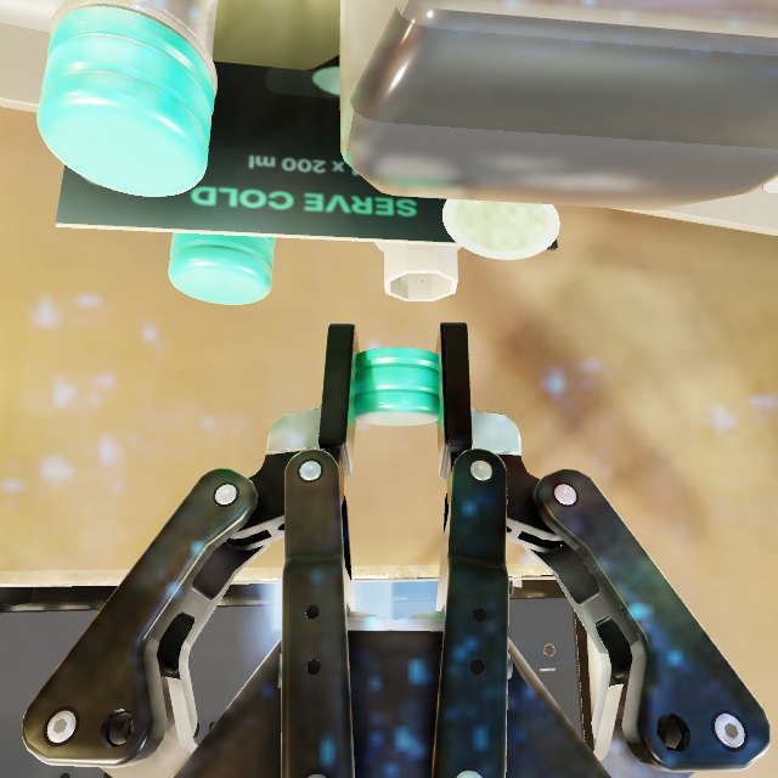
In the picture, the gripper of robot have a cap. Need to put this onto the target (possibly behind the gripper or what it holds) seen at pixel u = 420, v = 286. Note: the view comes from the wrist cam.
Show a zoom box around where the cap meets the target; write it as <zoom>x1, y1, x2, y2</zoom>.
<zoom>270, 240, 500, 470</zoom>
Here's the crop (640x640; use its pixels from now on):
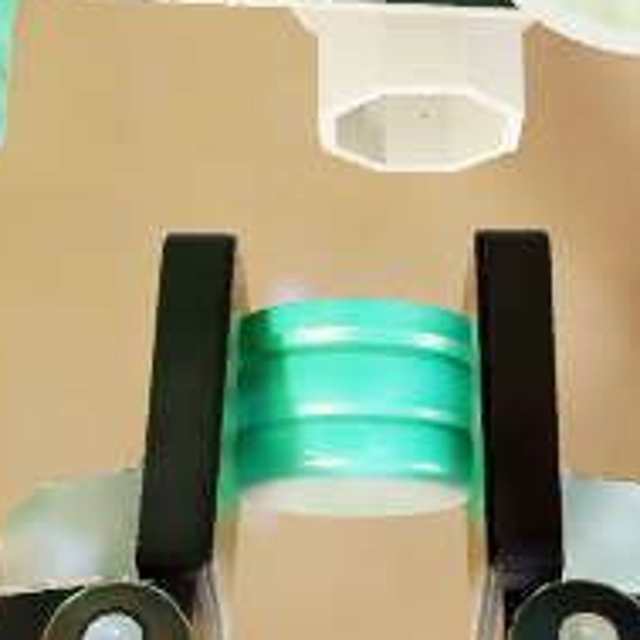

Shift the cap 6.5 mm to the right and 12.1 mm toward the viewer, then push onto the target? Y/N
Yes. It's already straight, so go ahead.

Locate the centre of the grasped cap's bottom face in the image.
[354, 335]

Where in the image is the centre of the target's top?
[420, 131]

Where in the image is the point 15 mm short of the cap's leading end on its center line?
[353, 481]

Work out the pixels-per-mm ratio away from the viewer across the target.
4.5

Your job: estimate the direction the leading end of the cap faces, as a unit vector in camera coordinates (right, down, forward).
[0.01, -0.97, 0.24]

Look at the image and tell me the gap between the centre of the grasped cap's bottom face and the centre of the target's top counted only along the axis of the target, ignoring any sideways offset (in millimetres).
16.6 mm

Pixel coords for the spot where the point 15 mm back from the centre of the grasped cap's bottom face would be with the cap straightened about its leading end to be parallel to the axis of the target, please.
[353, 480]

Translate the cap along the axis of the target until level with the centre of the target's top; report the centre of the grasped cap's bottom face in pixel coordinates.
[354, 181]

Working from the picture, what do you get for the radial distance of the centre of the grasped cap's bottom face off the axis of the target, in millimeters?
13.7 mm
